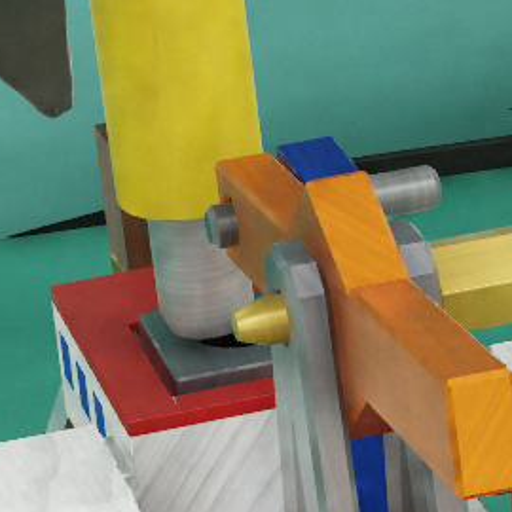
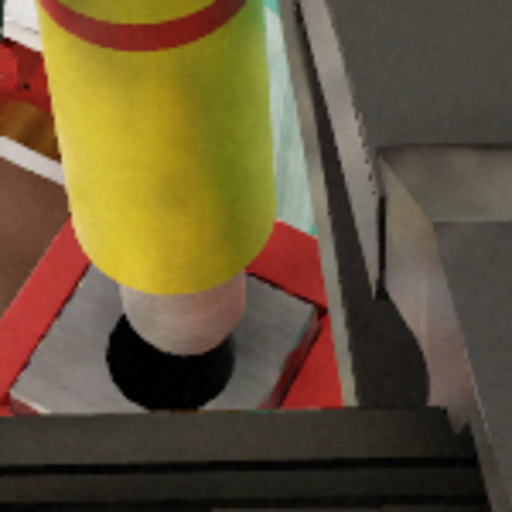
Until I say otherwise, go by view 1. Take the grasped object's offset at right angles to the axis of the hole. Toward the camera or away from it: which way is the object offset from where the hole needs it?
Toward
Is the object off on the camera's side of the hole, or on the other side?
the camera's side
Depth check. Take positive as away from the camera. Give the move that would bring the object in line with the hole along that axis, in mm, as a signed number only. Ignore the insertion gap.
+1.4
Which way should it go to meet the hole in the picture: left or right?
Right
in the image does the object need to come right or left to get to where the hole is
right
